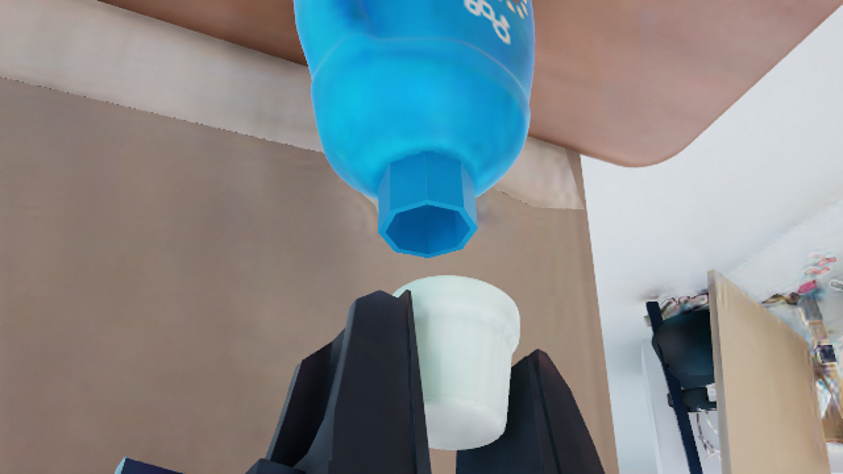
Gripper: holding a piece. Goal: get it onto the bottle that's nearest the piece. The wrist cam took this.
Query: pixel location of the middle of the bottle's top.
[428, 230]

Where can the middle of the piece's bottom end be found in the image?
[452, 312]

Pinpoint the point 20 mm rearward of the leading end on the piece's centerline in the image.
[447, 408]

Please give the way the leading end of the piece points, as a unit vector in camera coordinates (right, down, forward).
[0.08, -0.77, 0.63]

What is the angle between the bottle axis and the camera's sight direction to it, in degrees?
54°

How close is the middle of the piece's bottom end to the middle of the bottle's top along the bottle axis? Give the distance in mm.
18.3 mm

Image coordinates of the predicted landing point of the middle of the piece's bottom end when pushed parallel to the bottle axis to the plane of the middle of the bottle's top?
[447, 235]

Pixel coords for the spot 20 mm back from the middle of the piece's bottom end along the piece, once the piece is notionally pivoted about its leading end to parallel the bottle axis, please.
[458, 411]

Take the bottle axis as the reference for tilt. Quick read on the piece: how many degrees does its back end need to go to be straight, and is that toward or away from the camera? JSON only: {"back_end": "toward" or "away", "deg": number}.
{"back_end": "away", "deg": 5}

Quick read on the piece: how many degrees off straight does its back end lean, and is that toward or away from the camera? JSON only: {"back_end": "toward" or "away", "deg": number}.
{"back_end": "toward", "deg": 5}

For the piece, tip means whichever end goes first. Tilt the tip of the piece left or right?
Left

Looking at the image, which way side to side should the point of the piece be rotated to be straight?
Left

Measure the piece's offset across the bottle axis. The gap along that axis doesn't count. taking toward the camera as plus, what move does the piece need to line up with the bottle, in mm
+2.2 mm
